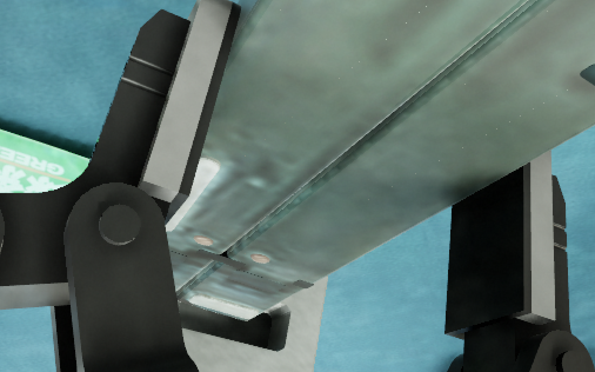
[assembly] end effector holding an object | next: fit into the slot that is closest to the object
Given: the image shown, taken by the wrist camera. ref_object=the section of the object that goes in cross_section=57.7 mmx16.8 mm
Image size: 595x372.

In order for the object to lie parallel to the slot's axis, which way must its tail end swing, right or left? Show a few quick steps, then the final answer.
Leading end at (175, 280)
50 mm back along its center line: (223, 238)
If it were straight, that would be at (215, 245)
The difference has a component of 8.0 px right
At about 3.4 px/mm, that's 8.0 / 3.4 = 2.4 mm
Its tail end leans asin(2.4 / 50) = 3° that way, so its leading end points left
=> left
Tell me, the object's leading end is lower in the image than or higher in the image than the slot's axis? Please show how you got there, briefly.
Leading end at (175, 280), slot at (214, 310)
Gap along the axis ≈ 7.3 mm
Pushed straight in, it lands at (171, 284)
Its miss has a component of 22.1 px up in the image
Scale that way ≈ 2.8 px/mm
Offset = 22.1 / 2.8 = 7.9 mm
=> higher
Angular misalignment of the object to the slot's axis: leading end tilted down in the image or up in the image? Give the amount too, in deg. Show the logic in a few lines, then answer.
Leading end at (175, 280)
50 mm back along its center line: (223, 238)
If it were straight, that would be at (215, 245)
The difference has a component of 7.9 px up in the image
At about 3.4 px/mm, that's 7.9 / 3.4 = 2.3 mm
Its tail end leans asin(2.3 / 50) = 3° that way, so its leading end points down in the image
=> 3 deg down
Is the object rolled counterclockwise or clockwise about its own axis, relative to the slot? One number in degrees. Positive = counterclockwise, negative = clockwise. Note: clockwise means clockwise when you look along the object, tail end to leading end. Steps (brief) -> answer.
Across its leading end, its midline runs from (96, 256) to (249, 302)
Matched to the slot, that would run from (95, 257) to (250, 301)
So it's rolled about 1° clockwise
=> -1
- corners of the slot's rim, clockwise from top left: (141, 265), (292, 306), (283, 353), (127, 314)
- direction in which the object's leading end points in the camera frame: [-0.44, 0.39, 0.81]
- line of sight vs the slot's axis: 18 deg
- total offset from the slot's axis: 18.0 mm
